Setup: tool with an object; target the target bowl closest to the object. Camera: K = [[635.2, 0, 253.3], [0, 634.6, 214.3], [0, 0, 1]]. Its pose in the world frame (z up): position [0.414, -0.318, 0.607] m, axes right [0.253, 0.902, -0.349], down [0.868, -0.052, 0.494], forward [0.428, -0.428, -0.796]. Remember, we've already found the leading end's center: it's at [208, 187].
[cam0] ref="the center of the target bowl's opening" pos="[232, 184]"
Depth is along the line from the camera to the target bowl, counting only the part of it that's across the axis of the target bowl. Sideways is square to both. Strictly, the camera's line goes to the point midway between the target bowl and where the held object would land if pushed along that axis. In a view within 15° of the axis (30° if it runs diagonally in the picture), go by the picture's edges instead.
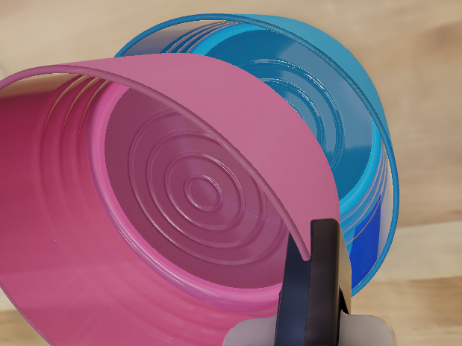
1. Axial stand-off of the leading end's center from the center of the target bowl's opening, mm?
12 mm
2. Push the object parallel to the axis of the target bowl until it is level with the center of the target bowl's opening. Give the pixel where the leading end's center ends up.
[222, 171]
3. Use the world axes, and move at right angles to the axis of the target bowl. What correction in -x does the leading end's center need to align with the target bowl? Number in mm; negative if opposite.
-5
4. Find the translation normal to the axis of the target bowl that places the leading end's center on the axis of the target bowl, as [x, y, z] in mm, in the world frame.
[5.2, 2.2, 0.0]
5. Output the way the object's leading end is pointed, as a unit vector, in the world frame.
[-0.02, 0.10, -0.99]
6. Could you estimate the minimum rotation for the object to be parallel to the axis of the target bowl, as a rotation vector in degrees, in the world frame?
[-6, -1, 0]
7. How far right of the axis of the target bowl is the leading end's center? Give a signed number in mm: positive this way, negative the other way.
-5
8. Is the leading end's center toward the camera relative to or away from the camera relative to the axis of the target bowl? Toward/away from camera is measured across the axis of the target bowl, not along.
toward
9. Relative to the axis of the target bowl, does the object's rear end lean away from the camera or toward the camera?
away
